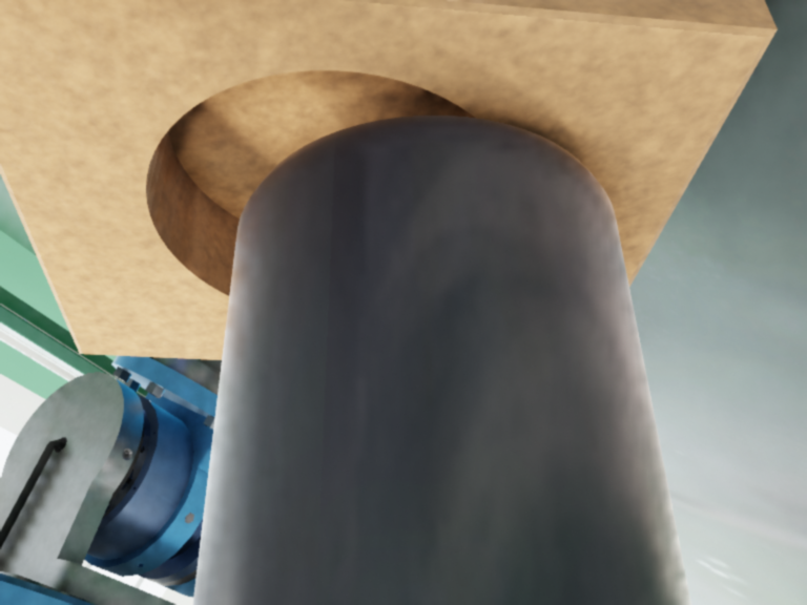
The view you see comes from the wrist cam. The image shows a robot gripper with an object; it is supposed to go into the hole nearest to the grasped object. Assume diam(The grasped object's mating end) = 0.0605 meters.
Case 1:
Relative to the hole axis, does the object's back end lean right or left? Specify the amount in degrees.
right, 0.6 degrees
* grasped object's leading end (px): [425, 232]
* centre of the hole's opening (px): [337, 220]
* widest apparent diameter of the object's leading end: 359 px
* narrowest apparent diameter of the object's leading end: 208 px
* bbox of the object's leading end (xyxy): [246, 108, 605, 317]
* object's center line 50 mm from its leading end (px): [436, 540]
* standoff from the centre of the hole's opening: 3 mm
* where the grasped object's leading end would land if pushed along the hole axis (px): [424, 220]
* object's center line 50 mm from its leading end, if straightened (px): [434, 531]
